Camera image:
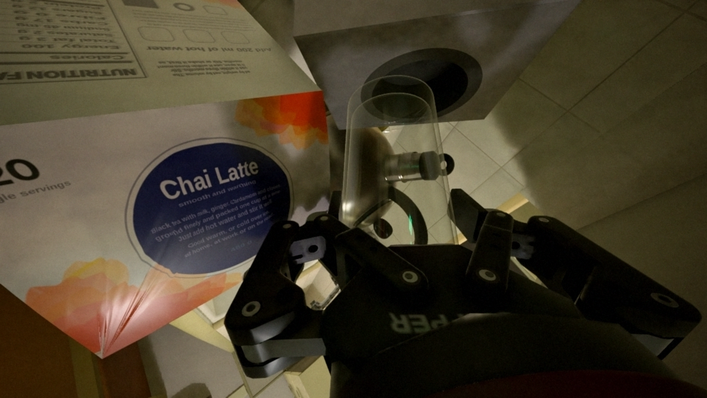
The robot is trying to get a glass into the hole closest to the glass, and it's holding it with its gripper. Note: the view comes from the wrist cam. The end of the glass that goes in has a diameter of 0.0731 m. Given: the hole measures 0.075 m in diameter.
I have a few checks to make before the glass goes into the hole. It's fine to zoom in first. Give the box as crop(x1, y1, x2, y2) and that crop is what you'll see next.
crop(210, 20, 500, 310)
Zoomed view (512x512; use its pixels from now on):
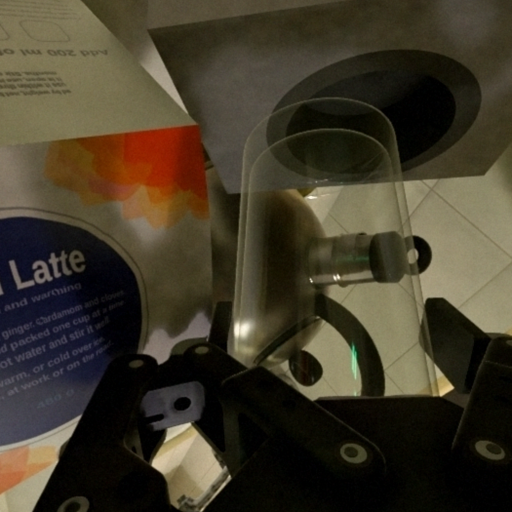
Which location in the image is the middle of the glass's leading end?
(316, 145)
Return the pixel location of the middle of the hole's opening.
(366, 132)
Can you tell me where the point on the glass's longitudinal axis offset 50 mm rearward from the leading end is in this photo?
(321, 247)
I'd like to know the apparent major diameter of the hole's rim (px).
173 px
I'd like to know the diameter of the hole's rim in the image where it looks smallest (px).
98 px
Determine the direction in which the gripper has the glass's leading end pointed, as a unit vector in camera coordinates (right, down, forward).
[-0.02, -0.98, 0.17]
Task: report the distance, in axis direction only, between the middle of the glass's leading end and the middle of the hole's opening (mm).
6 mm
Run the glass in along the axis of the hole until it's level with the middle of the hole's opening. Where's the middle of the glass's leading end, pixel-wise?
(316, 133)
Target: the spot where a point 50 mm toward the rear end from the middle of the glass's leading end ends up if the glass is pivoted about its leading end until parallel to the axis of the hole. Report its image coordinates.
(318, 248)
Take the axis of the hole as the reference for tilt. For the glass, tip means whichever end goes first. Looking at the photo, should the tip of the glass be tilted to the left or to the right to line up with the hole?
To the right.
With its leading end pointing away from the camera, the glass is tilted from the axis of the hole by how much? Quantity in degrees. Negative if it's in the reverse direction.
+1
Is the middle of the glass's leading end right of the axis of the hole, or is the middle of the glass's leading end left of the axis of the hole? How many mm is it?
Left, 23 mm
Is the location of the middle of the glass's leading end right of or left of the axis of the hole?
Left
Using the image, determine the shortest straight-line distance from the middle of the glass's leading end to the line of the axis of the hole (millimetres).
23 mm
